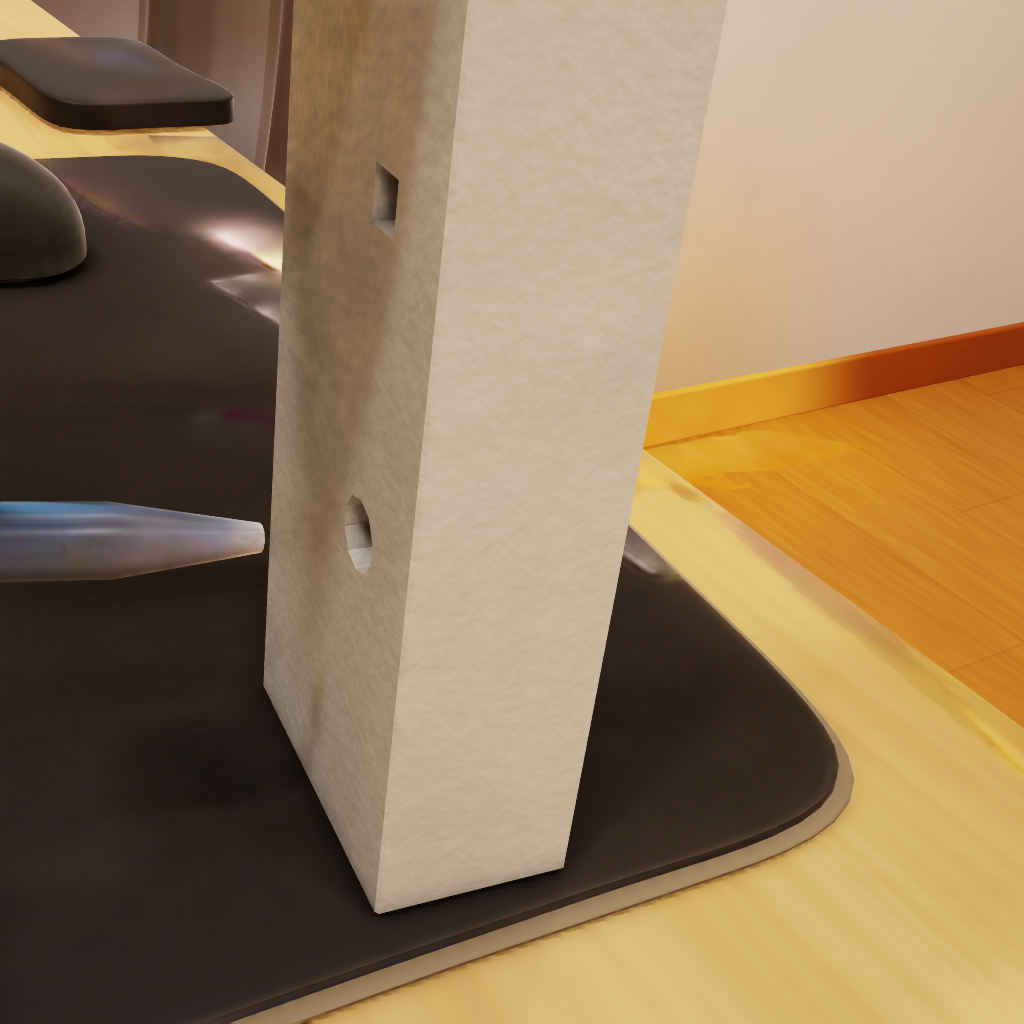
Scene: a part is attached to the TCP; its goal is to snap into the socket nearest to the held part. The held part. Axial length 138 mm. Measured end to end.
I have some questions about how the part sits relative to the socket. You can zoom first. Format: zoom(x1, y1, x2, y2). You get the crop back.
zoom(0, 250, 590, 840)
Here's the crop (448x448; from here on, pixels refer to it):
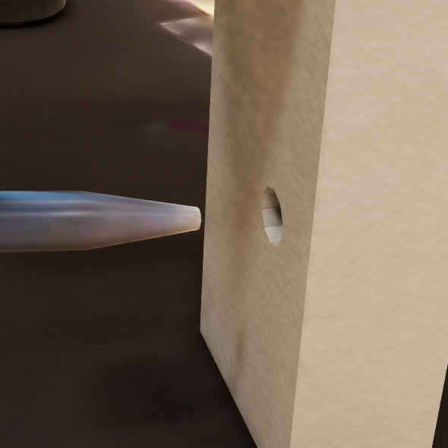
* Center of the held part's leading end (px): [197, 218]
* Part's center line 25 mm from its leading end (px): [51, 222]
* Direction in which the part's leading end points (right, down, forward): [0.89, -0.02, 0.45]
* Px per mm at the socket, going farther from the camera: 1.8
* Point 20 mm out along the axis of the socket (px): [161, 230]
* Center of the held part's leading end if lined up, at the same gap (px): [202, 224]
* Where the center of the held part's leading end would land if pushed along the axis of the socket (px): [266, 209]

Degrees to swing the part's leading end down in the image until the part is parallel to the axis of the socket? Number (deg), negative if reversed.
-5

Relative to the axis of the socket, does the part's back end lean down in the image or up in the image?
Up

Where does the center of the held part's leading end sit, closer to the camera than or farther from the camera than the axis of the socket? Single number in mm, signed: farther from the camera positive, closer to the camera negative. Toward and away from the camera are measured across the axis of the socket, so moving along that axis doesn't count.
2.6

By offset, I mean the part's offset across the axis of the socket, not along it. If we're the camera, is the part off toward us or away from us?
away from us
